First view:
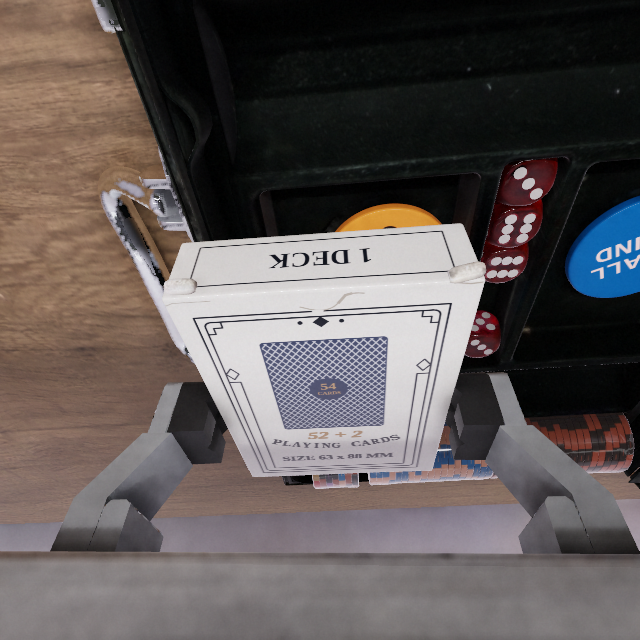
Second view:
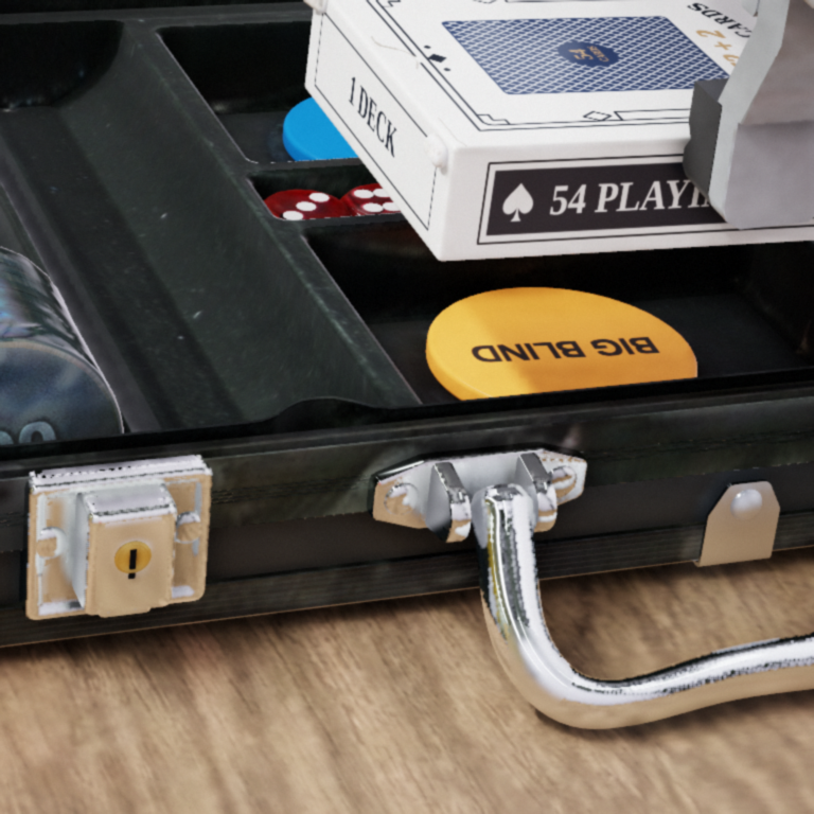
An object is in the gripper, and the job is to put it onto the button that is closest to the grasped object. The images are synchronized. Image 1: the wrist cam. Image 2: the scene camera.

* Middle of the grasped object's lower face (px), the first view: (331,353)
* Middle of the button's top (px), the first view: (387,264)
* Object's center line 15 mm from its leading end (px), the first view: (332,396)
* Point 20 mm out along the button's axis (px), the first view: (394,299)
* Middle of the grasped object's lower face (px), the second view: (623,159)
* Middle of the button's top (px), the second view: (563,347)
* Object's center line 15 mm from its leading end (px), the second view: (638,74)
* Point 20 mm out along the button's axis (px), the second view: (577,247)
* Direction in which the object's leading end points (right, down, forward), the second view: [-0.12, 0.86, 0.49]
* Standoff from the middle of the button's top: 47.6 mm
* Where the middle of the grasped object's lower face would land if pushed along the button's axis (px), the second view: (586,413)
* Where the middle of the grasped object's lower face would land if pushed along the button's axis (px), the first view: (327,257)

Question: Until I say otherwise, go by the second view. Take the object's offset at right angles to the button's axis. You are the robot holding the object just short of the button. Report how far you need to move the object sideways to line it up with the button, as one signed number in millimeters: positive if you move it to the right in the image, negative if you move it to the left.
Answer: -5.7 mm

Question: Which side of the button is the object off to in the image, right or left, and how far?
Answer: Right, 5.7 mm

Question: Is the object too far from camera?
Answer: No

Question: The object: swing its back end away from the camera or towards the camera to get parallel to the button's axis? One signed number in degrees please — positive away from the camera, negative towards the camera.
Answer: 0.3

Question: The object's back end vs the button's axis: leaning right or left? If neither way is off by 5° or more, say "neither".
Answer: neither
